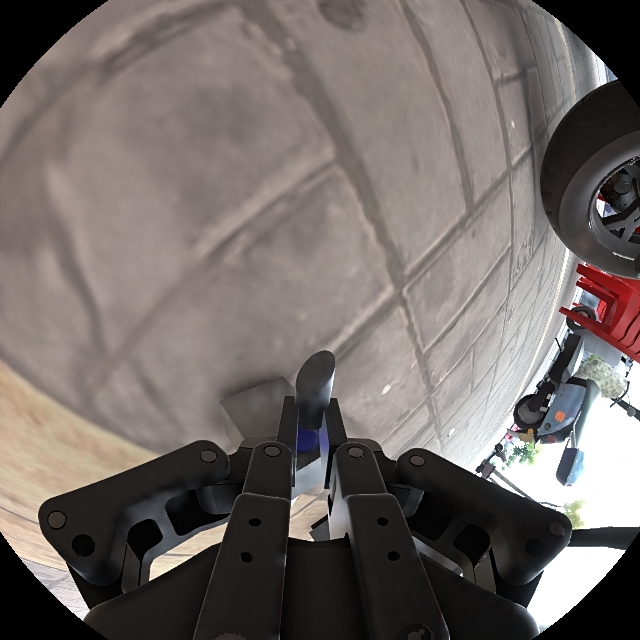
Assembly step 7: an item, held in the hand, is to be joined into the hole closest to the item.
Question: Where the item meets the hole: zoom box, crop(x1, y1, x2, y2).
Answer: crop(200, 320, 370, 490)
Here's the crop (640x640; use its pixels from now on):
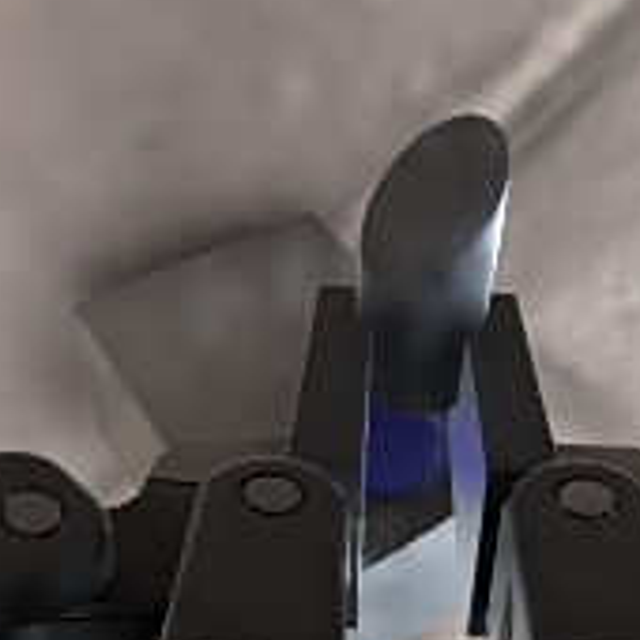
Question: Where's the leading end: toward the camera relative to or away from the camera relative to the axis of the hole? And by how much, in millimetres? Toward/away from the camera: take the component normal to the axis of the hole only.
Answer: 1.7 mm away
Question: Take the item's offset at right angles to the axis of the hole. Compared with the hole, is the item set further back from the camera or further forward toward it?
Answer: Further back
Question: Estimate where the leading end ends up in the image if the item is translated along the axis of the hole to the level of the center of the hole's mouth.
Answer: (406, 436)
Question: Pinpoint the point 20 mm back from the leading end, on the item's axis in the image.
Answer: (425, 262)
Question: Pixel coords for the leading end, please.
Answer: (413, 379)
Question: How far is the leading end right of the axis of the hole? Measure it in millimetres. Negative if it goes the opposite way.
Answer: 3.1
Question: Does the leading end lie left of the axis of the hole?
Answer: No
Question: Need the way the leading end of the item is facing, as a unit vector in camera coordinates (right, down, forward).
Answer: [-0.09, 0.88, 0.47]
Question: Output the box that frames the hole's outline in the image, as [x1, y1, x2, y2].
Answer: [321, 399, 441, 493]
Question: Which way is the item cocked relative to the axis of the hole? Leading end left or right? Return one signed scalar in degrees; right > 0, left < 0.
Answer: 0
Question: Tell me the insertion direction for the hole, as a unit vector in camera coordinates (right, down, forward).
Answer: [-0.10, 0.88, 0.47]
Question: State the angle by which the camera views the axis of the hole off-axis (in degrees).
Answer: 36
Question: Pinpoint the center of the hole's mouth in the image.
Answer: (381, 444)
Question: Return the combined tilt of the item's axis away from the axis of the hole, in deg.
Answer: 1
